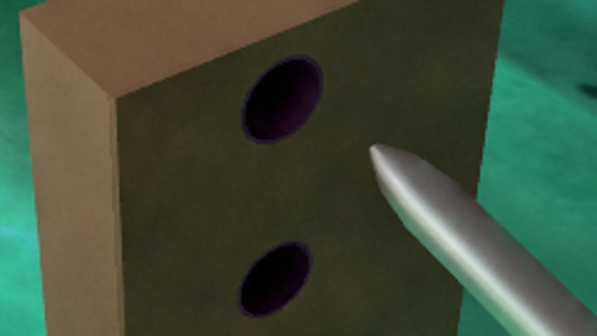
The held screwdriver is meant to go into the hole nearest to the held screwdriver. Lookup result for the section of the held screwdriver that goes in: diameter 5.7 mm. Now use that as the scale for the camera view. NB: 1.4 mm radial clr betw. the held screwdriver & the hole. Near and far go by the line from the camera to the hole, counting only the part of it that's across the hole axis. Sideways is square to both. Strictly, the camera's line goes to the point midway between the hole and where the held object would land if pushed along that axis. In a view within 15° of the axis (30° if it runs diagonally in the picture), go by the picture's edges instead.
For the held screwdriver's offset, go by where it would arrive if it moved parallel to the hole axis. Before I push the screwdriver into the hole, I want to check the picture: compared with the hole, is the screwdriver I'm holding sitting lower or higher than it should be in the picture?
higher
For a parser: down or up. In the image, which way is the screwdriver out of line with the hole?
up
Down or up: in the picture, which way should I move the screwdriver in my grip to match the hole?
down
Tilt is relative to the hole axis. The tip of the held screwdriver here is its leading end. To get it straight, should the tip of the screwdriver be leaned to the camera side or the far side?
Lean it 4° to the far side.
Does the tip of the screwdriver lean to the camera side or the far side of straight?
It leans to the camera side, by 4°.
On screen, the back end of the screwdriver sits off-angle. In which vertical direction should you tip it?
Up
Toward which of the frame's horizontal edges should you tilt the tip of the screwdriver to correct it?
Toward the bottom edge
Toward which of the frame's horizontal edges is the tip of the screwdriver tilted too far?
Toward the top edge
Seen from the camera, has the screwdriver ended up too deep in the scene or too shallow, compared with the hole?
Too deep
